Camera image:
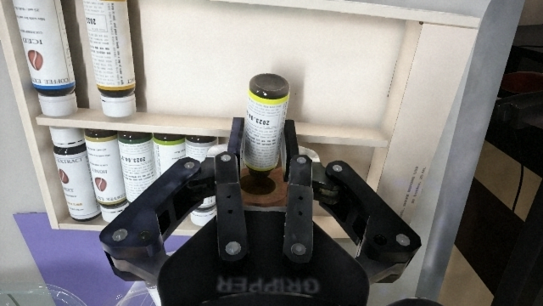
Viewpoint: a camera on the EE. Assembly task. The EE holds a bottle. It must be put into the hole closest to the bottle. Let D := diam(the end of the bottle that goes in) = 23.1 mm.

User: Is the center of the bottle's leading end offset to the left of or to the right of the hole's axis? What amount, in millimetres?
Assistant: 0 mm
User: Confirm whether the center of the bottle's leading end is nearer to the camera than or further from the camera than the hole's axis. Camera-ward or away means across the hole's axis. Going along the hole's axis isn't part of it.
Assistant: further
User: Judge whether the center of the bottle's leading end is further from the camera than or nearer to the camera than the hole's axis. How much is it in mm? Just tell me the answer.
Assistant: further, 5 mm
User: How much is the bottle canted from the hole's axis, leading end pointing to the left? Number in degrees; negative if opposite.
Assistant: -0.3
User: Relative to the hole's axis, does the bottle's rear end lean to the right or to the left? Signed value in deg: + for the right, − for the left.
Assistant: -0.3
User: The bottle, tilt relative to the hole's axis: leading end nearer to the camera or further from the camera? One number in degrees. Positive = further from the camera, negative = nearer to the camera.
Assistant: 15.0
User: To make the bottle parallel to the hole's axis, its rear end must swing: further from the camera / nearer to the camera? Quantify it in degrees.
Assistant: further, 15.0 degrees
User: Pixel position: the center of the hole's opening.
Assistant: [257, 184]
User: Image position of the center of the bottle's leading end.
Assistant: [259, 170]
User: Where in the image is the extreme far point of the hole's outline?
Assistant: [258, 174]
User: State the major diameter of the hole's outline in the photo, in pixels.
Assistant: 38 px
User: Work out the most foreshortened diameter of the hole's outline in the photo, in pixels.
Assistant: 20 px
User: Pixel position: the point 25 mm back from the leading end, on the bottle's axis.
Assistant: [262, 142]
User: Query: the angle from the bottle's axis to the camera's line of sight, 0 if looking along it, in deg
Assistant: 44.8 degrees
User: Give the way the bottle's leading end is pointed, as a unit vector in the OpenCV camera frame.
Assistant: [-0.11, 0.74, 0.67]
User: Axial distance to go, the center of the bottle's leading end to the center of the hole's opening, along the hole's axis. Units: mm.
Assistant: 8 mm
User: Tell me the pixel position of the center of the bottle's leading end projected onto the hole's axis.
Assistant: [258, 173]
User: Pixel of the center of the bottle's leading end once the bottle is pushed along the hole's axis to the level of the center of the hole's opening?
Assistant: [258, 180]
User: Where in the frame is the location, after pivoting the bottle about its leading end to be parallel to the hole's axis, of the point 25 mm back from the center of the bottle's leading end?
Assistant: [263, 137]
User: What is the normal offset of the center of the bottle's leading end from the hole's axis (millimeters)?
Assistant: 5 mm
